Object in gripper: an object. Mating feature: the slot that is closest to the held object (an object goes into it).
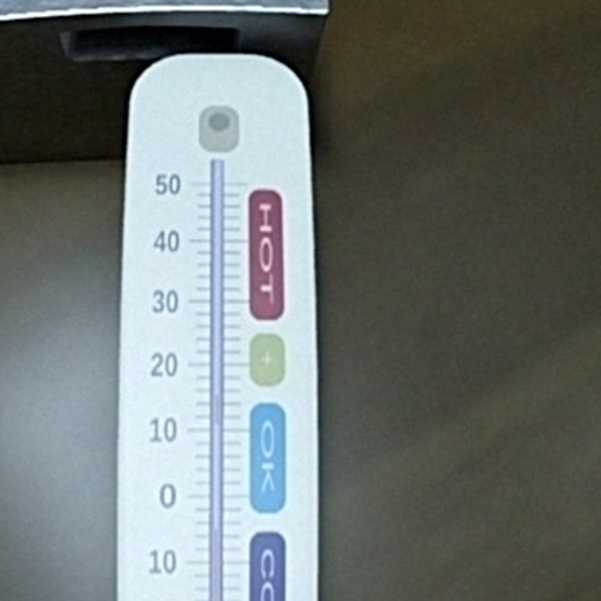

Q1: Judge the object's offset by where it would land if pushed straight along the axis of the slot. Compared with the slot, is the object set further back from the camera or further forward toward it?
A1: Further back
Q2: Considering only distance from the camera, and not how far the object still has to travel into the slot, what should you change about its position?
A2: Move it closer to the camera
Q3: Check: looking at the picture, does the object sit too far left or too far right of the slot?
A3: Too far right
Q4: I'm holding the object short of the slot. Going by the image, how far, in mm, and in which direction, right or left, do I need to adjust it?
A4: 12.4 mm, left
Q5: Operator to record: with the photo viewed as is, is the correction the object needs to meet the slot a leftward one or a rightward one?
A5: Leftward
